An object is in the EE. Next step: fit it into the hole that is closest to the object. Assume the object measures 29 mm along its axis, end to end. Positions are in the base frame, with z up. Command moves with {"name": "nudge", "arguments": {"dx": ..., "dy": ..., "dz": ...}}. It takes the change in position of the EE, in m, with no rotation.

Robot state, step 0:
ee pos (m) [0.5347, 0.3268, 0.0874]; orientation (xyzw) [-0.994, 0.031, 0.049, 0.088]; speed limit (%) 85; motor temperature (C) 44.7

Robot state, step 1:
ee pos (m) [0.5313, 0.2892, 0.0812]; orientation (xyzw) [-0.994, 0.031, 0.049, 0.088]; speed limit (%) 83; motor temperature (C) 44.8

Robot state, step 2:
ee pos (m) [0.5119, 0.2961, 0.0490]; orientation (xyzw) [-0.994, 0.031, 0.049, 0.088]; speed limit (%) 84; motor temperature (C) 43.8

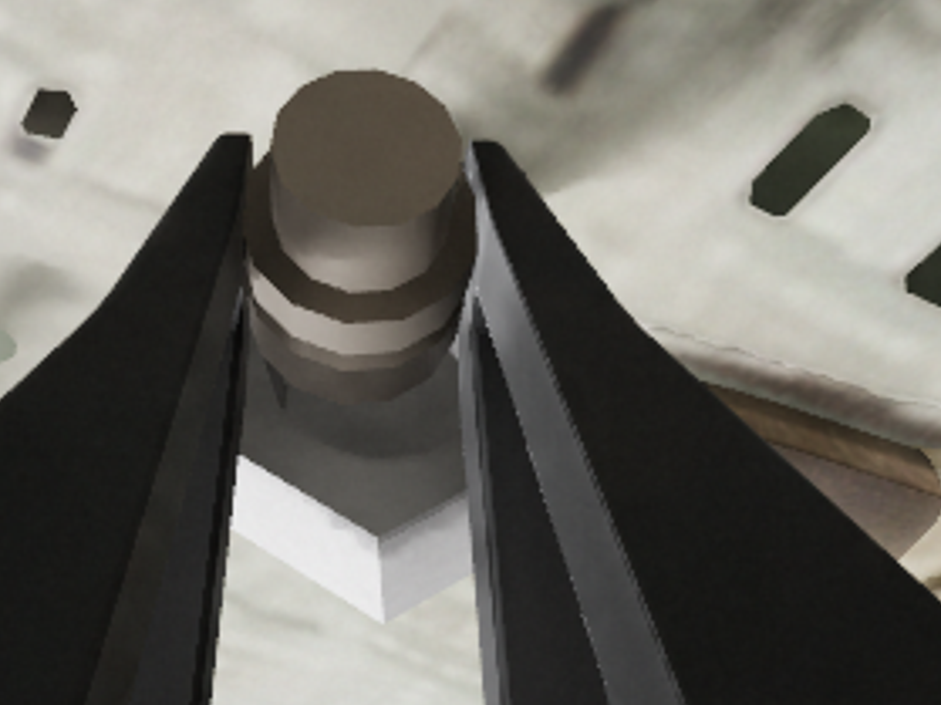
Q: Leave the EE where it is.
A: {"name": "nudge", "arguments": {"dx": 0.0000, "dy": 0.0000, "dz": 0.0000}}
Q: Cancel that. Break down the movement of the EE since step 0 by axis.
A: [-0.0228, -0.0307, -0.0384]
